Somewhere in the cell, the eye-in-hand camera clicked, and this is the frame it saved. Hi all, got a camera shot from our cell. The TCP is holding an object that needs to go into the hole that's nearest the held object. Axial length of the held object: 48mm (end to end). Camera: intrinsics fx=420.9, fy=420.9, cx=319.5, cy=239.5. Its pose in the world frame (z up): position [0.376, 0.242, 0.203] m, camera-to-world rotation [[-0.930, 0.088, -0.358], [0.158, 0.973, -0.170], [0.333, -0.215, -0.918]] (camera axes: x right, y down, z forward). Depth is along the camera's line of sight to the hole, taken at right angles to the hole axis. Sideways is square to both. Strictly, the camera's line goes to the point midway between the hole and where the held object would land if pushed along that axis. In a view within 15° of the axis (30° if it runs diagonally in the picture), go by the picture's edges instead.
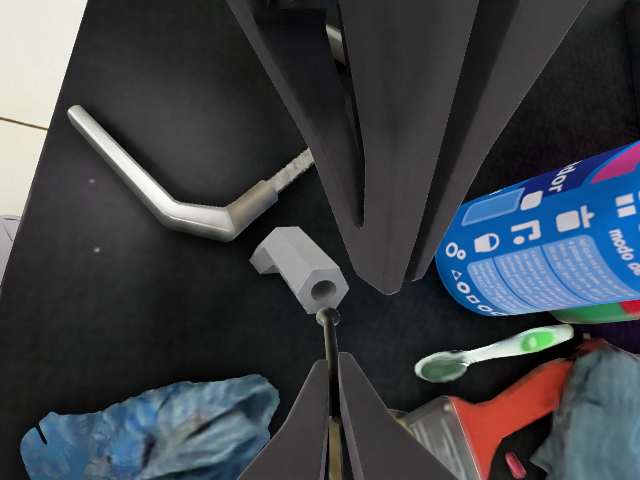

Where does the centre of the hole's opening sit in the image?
(323, 291)

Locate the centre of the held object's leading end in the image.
(328, 315)

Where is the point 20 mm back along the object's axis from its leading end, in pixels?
(329, 350)

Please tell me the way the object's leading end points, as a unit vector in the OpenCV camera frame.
[0.00, -0.34, 0.94]

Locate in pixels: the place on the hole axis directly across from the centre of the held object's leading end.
(326, 294)

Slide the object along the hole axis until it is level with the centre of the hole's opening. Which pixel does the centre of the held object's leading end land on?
(325, 311)

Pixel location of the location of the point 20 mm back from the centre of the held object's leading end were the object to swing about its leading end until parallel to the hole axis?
(353, 349)

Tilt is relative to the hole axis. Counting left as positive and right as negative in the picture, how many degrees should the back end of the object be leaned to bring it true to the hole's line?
-17°

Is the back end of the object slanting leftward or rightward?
It slants leftward.

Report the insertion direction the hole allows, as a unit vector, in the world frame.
[0.00, -0.54, -0.84]

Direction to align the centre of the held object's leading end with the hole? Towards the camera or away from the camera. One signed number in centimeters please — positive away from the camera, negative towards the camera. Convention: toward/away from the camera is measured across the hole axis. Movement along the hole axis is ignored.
-0.70

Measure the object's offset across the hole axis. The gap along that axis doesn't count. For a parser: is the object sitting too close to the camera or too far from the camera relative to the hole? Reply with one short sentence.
It is too far from the camera.

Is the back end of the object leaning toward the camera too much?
Yes

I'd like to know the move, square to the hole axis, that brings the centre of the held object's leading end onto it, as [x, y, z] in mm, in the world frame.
[0.9, -6.8, 4.4]
